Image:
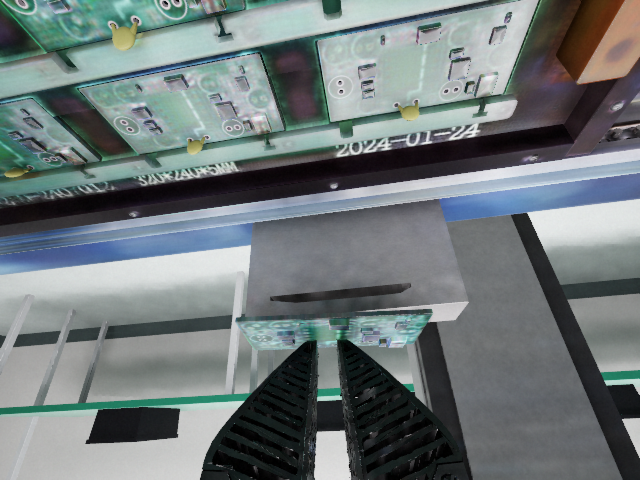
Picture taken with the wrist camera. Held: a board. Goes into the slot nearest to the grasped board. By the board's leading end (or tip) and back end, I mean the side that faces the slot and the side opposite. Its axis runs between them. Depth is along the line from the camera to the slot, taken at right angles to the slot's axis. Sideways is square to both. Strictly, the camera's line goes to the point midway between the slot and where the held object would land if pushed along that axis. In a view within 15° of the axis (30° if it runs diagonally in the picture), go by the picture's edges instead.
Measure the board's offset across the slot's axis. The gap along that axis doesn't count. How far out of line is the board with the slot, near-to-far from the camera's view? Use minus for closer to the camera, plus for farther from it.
-23 mm
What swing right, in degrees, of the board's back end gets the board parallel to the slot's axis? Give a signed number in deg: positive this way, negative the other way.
-9
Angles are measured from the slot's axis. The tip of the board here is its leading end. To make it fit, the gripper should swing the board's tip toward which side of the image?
Right
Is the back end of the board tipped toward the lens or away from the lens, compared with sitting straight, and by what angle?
Away from the lens, 3°
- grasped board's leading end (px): (333, 347)
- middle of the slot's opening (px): (338, 294)
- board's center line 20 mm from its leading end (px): (333, 330)
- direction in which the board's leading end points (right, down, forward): [0.04, 0.59, 0.81]
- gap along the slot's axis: 7 mm
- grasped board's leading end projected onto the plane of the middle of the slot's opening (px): (336, 350)
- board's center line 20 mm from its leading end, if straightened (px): (326, 336)
